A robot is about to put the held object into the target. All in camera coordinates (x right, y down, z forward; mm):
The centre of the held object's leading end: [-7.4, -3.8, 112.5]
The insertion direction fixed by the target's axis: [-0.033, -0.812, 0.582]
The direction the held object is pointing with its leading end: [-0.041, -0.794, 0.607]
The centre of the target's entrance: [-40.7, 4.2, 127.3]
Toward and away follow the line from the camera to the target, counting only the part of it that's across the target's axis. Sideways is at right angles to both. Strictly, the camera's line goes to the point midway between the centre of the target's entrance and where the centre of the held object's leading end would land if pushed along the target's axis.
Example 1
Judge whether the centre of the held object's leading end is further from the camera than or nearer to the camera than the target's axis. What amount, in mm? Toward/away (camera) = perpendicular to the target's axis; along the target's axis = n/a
24 mm nearer
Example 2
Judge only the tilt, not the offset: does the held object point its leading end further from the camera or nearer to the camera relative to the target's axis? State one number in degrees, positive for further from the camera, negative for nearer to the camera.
2
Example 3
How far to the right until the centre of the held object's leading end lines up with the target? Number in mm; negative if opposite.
-29
